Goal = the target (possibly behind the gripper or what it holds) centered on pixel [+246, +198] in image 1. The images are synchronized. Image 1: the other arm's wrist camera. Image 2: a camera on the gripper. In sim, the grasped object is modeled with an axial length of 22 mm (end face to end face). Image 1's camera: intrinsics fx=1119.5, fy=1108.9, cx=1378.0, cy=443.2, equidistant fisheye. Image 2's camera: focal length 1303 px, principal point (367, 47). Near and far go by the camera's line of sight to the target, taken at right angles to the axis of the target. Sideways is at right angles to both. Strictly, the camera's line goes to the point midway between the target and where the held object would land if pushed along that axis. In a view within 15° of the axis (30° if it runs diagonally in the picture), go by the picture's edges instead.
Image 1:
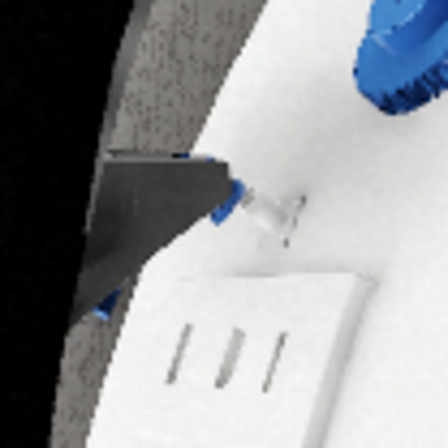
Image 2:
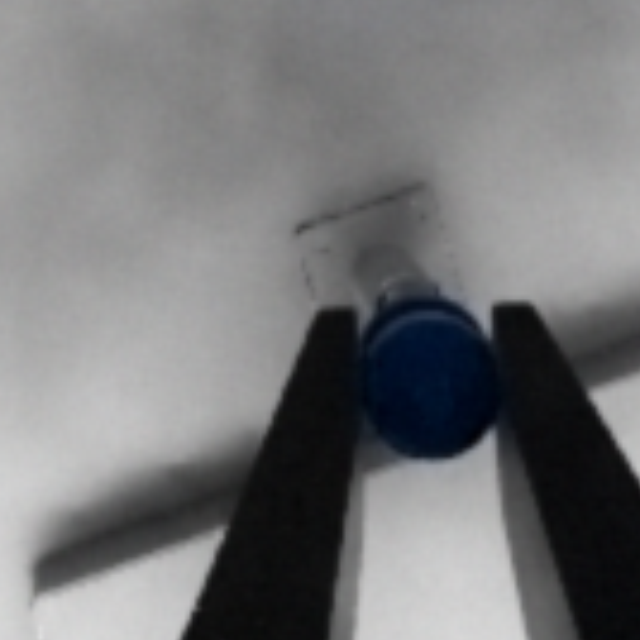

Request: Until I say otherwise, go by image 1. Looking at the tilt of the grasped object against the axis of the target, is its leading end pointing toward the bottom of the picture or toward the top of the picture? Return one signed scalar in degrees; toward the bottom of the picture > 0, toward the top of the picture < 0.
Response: 8
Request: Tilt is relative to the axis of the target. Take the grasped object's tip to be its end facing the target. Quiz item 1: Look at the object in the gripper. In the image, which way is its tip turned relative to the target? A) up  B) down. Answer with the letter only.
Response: B
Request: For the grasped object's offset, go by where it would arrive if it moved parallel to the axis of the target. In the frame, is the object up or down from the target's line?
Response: It's down from the line in the frame.
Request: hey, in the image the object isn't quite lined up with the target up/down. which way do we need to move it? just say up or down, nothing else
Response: up
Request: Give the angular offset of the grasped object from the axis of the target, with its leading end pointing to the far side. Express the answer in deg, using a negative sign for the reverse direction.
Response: -9
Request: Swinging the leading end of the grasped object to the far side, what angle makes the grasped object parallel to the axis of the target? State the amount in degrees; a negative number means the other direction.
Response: 9
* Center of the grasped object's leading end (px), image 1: (230, 205)
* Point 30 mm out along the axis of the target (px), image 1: (177, 147)
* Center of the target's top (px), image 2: (409, 310)
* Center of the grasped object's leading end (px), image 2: (422, 361)
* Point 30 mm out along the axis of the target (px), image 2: (482, 406)
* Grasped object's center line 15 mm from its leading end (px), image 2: (432, 390)
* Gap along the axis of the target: 4.1 mm
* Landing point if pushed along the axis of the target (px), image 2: (414, 350)
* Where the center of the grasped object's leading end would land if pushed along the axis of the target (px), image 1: (239, 212)
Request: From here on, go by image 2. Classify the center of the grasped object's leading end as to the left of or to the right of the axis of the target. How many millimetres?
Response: Right, 0.6 mm
